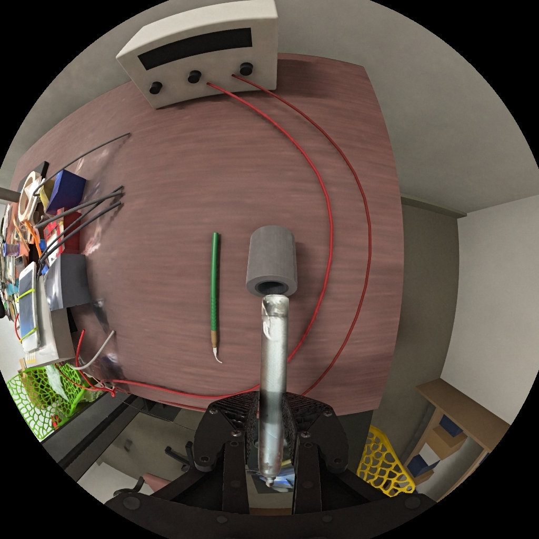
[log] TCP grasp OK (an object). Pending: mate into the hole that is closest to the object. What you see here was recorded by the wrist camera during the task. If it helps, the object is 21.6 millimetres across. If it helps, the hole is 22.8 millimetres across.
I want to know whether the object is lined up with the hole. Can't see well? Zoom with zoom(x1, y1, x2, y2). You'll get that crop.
zoom(200, 270, 330, 400)
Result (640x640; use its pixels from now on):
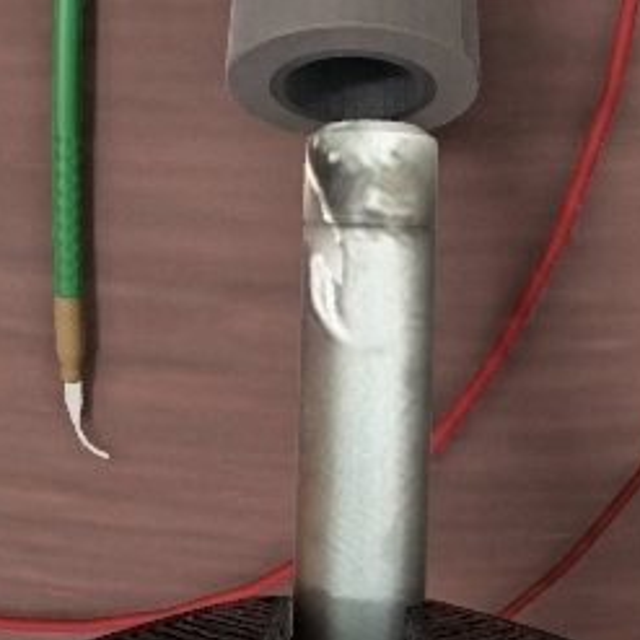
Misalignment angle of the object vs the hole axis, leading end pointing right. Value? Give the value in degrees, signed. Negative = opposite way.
0
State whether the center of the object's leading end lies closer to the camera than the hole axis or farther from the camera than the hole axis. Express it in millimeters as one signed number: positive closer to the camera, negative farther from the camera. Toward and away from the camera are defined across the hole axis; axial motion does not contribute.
-5
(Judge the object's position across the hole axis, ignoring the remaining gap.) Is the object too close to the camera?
No.
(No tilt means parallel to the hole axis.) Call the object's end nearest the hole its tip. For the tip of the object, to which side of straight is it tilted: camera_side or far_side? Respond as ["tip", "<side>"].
["tip", "camera_side"]
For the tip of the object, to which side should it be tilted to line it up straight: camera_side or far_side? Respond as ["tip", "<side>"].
["tip", "far_side"]
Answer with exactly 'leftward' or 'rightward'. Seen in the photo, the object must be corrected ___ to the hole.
leftward
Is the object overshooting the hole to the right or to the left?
right
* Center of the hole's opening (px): (352, 90)
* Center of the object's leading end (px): (372, 127)
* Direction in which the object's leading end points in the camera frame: [0.03, -0.96, 0.27]
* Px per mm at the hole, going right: 6.2
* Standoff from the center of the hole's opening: 4 mm
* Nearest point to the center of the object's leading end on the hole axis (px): (352, 113)
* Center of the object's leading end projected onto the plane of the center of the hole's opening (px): (372, 104)
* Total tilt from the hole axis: 17°
